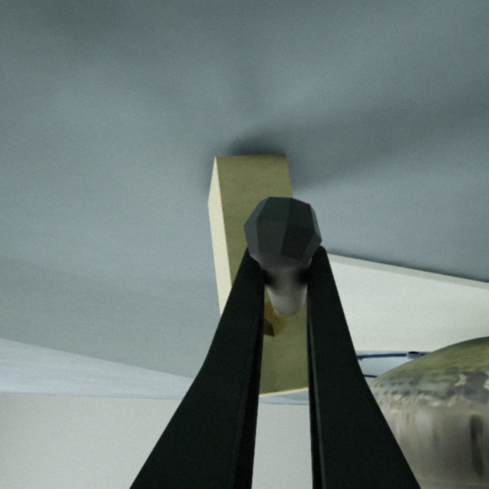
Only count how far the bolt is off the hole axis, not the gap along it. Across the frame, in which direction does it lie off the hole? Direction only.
right
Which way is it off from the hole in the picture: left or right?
Right
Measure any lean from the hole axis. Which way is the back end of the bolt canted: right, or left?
It's canted left.
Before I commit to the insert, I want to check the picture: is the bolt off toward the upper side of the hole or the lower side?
It's off toward the upper side in the picture.
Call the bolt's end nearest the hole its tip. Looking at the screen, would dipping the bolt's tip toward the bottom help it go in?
Yes
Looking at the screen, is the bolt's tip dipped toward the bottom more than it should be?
No
